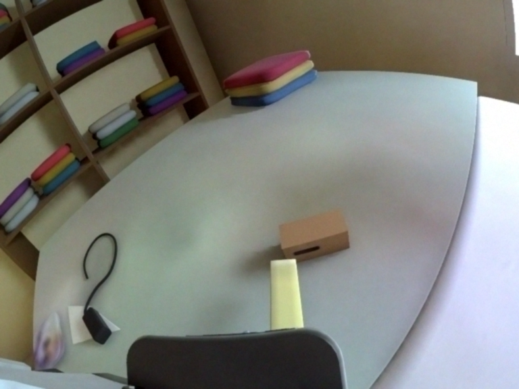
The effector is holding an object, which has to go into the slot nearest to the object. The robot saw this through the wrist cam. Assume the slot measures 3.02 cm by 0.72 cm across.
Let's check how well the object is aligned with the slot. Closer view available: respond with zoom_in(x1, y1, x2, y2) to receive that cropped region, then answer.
zoom_in(210, 230, 360, 380)
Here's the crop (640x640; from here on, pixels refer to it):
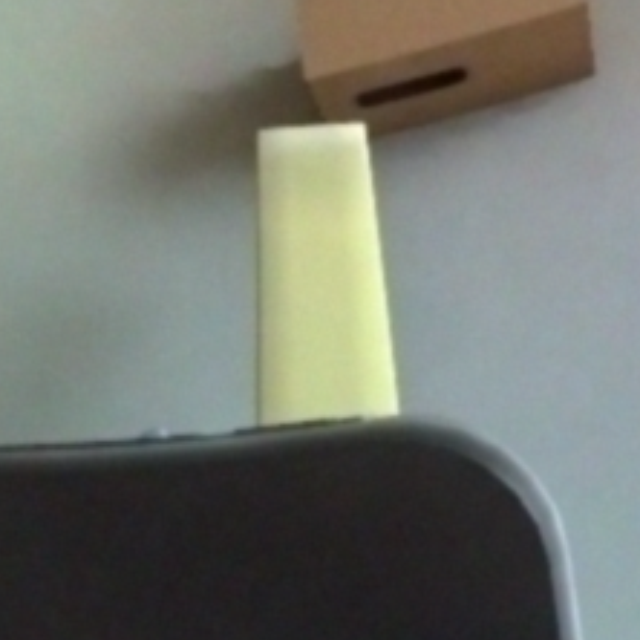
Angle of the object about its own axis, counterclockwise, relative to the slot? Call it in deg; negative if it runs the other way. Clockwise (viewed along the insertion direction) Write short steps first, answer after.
Across its leading end, its midline runs from (256, 134) to (364, 126)
Matched to the slot, that would run from (258, 143) to (362, 117)
So it's rolled about 13° clockwise
Answer: -13
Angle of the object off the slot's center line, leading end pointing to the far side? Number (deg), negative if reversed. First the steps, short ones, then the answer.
If it were straight, the object would be seen about 54° from end-on
It's seen about 42° from end-on
Its rear end leans 54 - 42 = 12° to the near side, so its leading end points to the far side
Answer: 12
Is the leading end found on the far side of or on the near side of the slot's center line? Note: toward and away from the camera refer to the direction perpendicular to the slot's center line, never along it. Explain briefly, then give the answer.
Leading end at (310, 130), slot at (411, 88)
Gap along the axis ≈ 19.2 mm
Pushed straight in, it lands at (302, 70)
Its miss has a component of 36.7 px to the near side
Scale that way ≈ 2.38 px/mm
Offset = 36.7 / 2.38 = 15.4 mm
Answer: near side
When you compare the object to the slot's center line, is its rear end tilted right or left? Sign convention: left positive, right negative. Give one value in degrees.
1
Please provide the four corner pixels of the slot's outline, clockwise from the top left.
(353, 94), (464, 65), (468, 80), (359, 109)
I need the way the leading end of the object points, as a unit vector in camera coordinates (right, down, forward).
[0.03, -0.44, 0.90]
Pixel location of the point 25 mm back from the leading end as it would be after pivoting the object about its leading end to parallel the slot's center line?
(320, 217)
